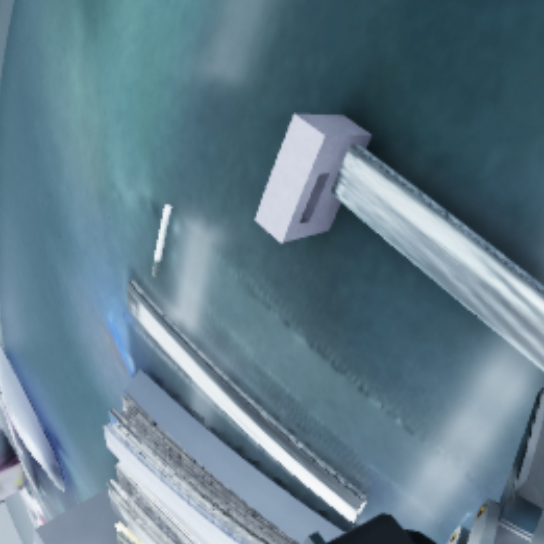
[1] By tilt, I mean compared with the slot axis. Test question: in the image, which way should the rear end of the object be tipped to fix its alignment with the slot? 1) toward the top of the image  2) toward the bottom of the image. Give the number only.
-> 1

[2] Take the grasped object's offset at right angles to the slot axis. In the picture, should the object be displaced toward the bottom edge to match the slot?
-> Yes

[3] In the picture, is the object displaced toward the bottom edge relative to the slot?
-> No

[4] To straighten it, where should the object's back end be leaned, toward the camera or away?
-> It should be leaned away from the camera.
